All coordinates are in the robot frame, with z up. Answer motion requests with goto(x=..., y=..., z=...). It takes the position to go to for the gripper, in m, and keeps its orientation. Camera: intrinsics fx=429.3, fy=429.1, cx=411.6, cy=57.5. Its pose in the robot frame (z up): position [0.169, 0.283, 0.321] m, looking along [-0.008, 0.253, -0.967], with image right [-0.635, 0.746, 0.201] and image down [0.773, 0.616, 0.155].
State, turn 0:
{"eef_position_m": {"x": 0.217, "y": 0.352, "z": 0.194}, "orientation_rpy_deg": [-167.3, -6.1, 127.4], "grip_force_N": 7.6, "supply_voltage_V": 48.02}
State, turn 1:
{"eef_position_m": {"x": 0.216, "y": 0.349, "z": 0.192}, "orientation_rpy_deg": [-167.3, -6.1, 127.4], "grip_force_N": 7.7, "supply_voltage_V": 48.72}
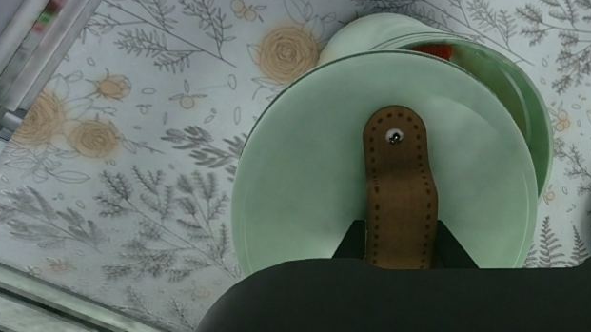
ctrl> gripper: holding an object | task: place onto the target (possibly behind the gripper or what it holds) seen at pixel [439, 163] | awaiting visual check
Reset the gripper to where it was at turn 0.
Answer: goto(x=0.217, y=0.352, z=0.194)
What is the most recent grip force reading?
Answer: 7.7 N
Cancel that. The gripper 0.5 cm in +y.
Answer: goto(x=0.216, y=0.354, z=0.192)
